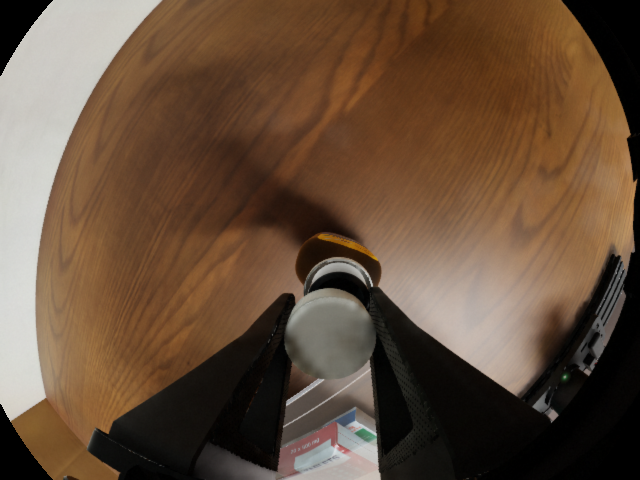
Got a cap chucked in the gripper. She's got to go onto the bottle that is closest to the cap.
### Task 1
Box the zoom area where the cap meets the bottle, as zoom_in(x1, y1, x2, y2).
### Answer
zoom_in(240, 240, 420, 420)
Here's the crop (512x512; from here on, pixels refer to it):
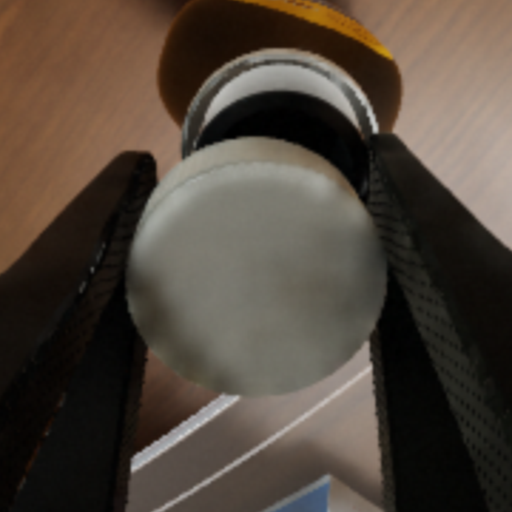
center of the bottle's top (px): [280, 180]
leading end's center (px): [253, 250]
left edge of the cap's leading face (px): [136, 245]
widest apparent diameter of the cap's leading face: 233 px
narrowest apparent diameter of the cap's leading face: 215 px
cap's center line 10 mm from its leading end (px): [256, 277]
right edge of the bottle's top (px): [373, 182]
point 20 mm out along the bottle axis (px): [279, 244]
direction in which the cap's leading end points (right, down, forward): [0.01, 0.04, 1.00]
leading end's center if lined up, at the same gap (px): [280, 193]
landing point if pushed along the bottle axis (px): [255, 236]
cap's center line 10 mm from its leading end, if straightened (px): [250, 287]
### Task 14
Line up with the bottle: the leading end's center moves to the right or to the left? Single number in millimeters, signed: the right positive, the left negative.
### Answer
3.0
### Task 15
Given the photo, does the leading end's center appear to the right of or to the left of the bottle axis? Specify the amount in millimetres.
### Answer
left, 3.0 mm
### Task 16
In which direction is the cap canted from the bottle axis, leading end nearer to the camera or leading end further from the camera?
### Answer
further
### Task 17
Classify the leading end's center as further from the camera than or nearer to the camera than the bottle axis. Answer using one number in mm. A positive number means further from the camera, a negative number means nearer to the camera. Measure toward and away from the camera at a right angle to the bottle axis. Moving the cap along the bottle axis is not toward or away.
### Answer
8.4
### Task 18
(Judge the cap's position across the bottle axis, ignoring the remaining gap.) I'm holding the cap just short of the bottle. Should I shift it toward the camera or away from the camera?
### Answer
I should shift it toward the camera.
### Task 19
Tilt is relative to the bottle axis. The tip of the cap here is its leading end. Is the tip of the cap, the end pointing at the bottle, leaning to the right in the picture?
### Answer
No
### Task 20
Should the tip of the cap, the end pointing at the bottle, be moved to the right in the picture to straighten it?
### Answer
Yes
